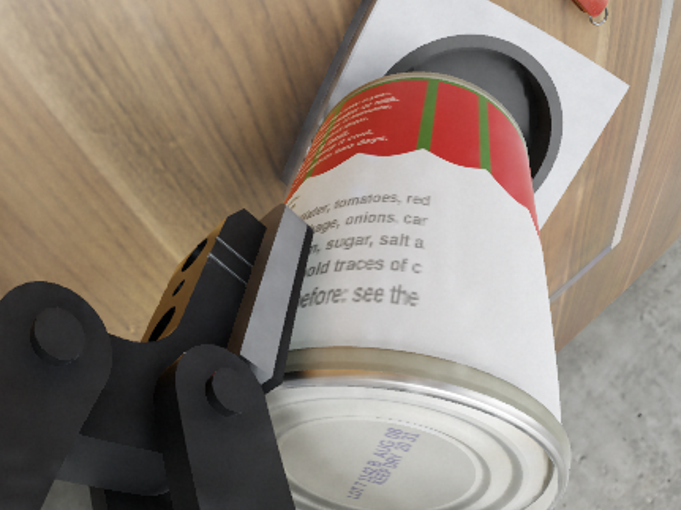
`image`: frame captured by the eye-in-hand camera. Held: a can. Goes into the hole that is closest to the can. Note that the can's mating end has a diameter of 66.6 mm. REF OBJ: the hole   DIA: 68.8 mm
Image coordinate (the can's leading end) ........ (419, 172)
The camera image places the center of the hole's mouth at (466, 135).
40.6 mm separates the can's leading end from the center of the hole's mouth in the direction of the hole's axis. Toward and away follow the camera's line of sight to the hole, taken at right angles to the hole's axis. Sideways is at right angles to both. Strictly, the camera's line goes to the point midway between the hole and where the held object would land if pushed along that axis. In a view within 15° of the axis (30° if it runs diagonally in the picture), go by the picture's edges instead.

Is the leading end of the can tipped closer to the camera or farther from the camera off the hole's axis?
closer
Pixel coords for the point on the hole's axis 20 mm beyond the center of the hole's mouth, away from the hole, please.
(478, 153)
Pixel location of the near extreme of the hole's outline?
(425, 56)
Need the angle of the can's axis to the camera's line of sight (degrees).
32°
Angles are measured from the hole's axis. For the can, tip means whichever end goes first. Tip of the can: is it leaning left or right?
Right.
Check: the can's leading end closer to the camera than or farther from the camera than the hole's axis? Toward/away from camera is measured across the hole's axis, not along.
closer
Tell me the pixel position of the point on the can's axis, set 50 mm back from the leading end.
(403, 285)
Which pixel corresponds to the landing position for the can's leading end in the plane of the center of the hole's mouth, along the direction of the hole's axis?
(405, 133)
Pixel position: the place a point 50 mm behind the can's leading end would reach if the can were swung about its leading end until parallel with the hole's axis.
(449, 254)
